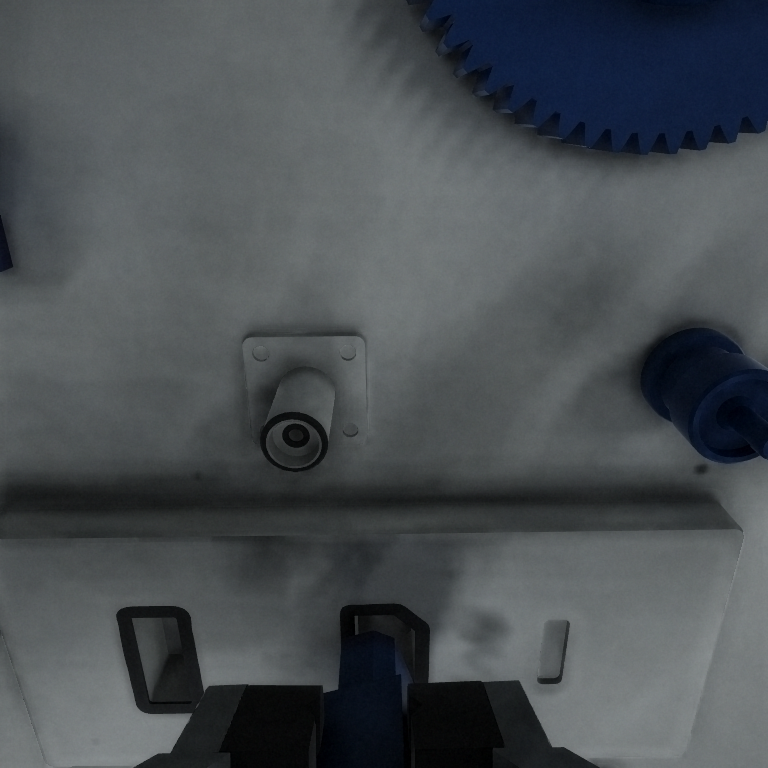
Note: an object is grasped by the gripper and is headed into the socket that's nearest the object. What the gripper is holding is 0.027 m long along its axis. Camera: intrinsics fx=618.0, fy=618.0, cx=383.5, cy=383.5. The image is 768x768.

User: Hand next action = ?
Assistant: It's lined up and straight, so guide it straight in.
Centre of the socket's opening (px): (385, 658)
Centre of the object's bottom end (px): (383, 671)
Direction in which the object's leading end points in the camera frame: [-0.01, -0.40, 0.91]
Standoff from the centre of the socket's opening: 2 mm
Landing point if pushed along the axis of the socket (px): (382, 660)
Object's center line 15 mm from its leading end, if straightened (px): (384, 759)
